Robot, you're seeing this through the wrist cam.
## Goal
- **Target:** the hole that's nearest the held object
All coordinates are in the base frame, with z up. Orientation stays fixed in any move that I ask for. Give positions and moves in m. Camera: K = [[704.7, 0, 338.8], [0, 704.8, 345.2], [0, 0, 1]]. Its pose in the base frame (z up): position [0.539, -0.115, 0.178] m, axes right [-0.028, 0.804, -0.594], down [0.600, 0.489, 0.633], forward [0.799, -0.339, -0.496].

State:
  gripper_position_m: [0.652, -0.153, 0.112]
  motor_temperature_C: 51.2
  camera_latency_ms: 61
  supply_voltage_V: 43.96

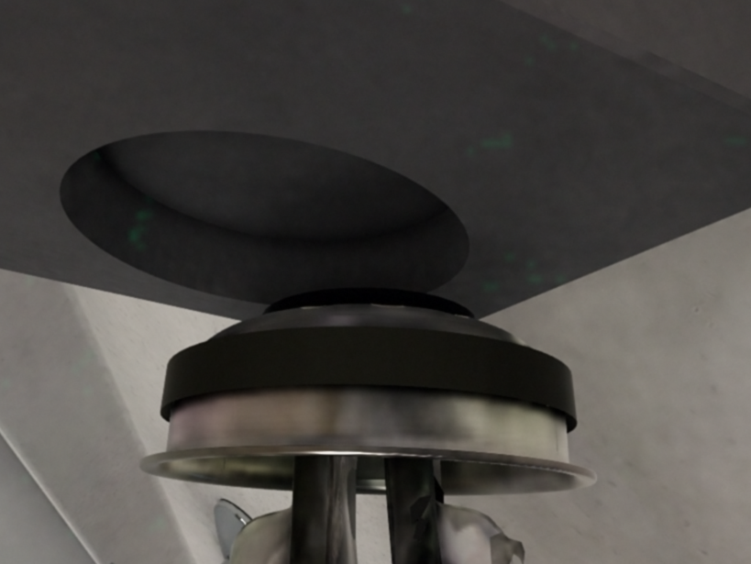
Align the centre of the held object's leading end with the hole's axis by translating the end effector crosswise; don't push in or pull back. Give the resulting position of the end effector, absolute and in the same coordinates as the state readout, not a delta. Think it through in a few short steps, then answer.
Now at [0.652, -0.153, 0.112]
Move by [-0.003, -0.018, 0.012]
x: 0.652 - 0.003 = 0.649
y: -0.153 - 0.018 = -0.171
z: 0.112 + 0.012 = 0.124
So: [0.649, -0.171, 0.124]
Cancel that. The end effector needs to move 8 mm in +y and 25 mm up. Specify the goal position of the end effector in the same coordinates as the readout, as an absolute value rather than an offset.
[0.652, -0.145, 0.137]
